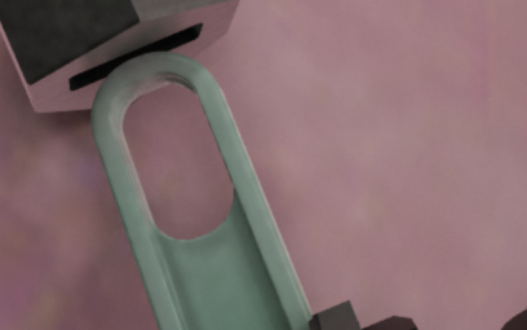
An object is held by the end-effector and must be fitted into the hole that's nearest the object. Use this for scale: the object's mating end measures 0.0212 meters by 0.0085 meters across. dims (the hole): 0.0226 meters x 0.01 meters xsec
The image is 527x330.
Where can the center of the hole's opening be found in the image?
(136, 57)
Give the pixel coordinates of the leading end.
(139, 62)
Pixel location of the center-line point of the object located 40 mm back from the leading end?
(230, 305)
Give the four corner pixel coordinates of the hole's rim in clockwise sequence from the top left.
(68, 77), (203, 21), (198, 38), (70, 92)
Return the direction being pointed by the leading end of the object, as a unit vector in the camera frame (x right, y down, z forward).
[-0.36, -0.89, 0.28]
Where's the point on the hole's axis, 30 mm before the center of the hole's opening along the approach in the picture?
(216, 232)
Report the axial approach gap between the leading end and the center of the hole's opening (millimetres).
0.8 mm
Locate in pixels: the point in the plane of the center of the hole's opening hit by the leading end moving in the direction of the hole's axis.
(137, 57)
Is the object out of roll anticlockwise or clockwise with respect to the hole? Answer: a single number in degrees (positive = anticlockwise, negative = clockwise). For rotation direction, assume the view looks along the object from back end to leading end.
13
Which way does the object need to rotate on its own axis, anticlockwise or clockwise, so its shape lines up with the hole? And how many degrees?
Clockwise, 13°
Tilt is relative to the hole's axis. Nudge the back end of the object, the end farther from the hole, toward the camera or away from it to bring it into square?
Away from it
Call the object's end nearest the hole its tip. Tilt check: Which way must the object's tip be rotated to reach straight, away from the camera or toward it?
The tip must be rotated 4° toward the camera.
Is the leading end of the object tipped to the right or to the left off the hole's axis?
Right
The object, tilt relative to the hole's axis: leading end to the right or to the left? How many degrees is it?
Right, 4°
